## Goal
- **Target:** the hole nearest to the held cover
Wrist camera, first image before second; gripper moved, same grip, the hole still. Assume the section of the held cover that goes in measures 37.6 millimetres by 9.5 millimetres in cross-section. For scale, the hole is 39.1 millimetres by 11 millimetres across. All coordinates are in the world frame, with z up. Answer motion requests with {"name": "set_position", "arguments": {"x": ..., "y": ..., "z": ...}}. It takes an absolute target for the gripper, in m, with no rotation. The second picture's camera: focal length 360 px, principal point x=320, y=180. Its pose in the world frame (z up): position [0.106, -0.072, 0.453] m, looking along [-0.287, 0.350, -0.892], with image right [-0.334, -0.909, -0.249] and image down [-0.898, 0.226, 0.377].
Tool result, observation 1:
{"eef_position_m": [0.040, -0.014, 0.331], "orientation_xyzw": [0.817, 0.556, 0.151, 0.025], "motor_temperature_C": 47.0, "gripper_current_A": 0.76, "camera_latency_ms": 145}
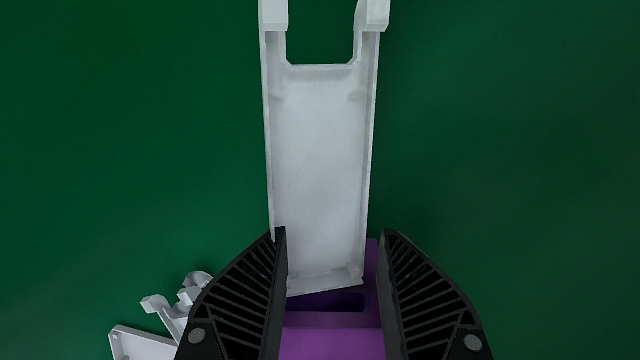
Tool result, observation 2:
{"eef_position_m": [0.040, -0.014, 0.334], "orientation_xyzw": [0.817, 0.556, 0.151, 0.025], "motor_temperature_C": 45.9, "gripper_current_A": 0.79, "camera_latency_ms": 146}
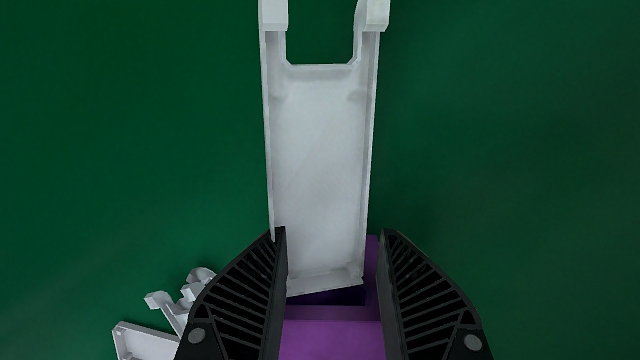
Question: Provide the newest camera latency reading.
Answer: 146 ms
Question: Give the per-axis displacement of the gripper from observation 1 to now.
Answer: [0.000, 0.000, 0.003]
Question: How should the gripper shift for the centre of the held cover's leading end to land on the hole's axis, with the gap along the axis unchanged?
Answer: {"name": "set_position", "arguments": {"x": 0.040, "y": -0.015, "z": 0.337}}
